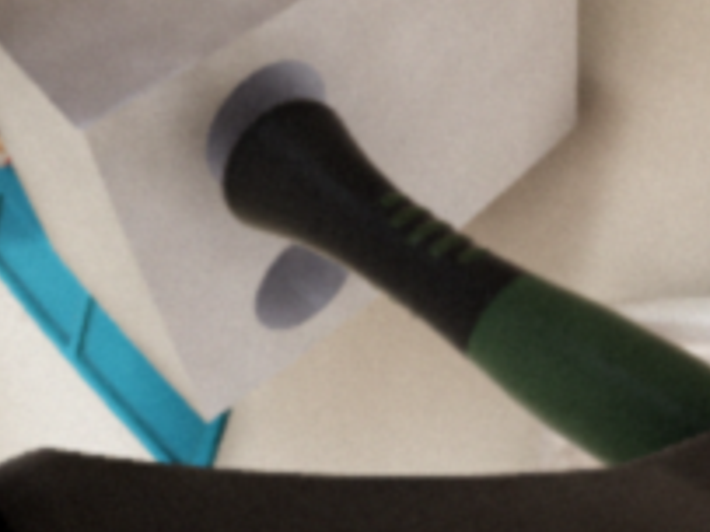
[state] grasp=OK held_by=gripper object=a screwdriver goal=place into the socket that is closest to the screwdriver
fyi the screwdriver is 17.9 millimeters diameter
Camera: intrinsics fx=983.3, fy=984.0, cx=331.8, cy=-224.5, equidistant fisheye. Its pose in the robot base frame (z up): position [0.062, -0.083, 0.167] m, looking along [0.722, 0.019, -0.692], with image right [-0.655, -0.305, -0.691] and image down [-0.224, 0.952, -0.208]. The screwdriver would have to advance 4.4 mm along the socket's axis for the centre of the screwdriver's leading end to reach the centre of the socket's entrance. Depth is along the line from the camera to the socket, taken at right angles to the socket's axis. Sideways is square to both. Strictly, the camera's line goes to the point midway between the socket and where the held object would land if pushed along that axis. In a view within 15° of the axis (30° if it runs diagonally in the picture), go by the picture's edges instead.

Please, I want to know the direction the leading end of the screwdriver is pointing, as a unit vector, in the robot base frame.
[1.00, 0.01, 0.01]

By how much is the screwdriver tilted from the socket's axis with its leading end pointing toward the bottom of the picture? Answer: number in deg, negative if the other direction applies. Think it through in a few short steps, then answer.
Leading end at (271, 154)
50 mm back along its center line: (606, 383)
If it were straight, that would be at (603, 387)
The difference has a component of 5.2 px toward the top of the picture
At about 10.46 px/mm, that's 5.2 / 10.46 = 0.5 mm
Its rear end leans asin(0.5 / 50) = 1° that way, so its leading end points toward the bottom of the picture
Answer: +1

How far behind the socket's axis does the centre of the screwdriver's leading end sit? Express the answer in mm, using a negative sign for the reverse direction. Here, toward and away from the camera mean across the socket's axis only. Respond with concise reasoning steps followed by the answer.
Leading end at (271, 154), socket at (268, 127)
Gap along the axis ≈ 4.4 mm
Pushed straight in, it lands at (249, 137)
Its miss has a component of 8.4 px toward the viewer
Scale that way ≈ 5.09 px/mm
Offset = 8.4 / 5.09 = 1.7 mm
Answer: -1.7

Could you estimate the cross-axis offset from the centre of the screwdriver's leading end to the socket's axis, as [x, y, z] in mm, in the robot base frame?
[0.0, -1.3, -2.6]

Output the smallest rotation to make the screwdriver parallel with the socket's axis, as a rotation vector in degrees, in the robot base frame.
[0, 0, 0]

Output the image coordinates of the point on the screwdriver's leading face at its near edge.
(234, 126)

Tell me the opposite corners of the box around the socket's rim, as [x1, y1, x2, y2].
[205, 60, 326, 192]

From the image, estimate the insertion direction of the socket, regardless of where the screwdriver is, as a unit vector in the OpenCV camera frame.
[-0.65, -0.22, 0.72]

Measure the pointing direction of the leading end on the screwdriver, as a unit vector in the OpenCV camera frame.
[-0.66, -0.22, 0.72]

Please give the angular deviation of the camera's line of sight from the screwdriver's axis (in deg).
52

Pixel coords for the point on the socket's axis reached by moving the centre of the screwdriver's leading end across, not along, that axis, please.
(290, 144)
